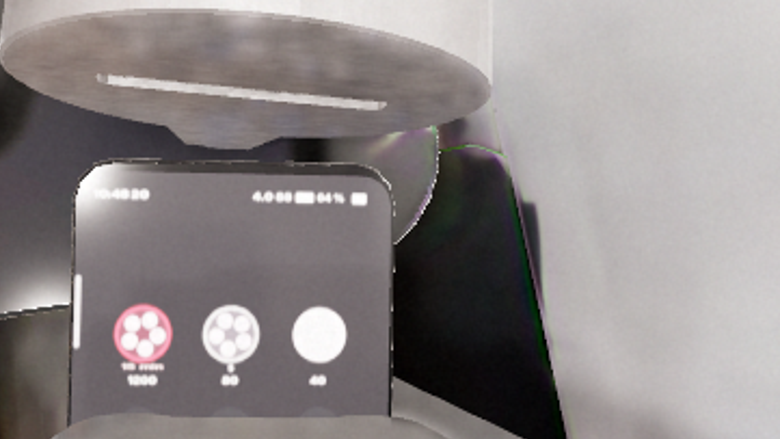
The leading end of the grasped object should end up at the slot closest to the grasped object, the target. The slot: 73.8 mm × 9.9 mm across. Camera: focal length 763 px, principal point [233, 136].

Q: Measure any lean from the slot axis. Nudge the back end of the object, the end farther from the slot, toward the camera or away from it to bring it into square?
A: Toward the camera

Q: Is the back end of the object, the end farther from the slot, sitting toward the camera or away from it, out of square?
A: Away from it

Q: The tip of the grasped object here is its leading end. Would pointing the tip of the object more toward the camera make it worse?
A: Yes

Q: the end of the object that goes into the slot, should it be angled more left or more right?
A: right

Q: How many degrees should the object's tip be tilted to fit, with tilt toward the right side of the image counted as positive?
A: 3°

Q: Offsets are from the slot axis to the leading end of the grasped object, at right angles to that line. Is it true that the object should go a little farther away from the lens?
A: Yes

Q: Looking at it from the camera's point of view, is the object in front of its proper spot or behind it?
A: front

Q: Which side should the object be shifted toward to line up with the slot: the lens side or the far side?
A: the far side
